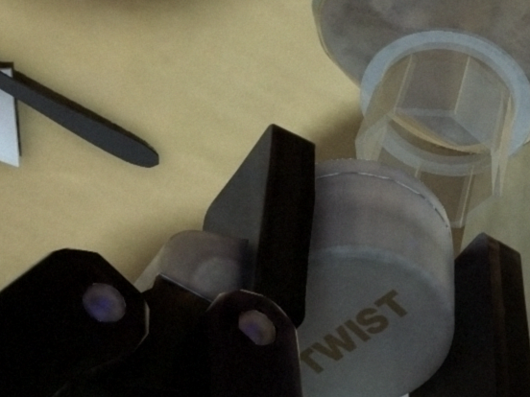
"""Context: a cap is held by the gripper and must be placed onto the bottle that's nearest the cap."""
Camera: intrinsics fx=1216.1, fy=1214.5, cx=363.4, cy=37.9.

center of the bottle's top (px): (427,169)
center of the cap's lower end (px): (350,243)
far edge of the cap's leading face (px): (329,320)
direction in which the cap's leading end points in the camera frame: [-0.02, -0.46, 0.89]
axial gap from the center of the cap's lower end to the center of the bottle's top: 23 mm
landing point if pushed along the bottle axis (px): (378,159)

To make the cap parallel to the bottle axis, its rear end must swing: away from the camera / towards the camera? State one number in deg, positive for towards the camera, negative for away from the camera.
-6.2

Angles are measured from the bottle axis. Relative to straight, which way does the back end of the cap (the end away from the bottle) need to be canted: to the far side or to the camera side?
Far side

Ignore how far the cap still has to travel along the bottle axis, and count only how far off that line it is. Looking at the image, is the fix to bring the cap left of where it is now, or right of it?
The fix is to bring it right.

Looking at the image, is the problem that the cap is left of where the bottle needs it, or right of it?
It's left of it.

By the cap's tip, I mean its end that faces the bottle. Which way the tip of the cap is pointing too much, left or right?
It points too much to the left.

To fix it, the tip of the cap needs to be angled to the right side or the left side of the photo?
It needs to be angled to the right side.
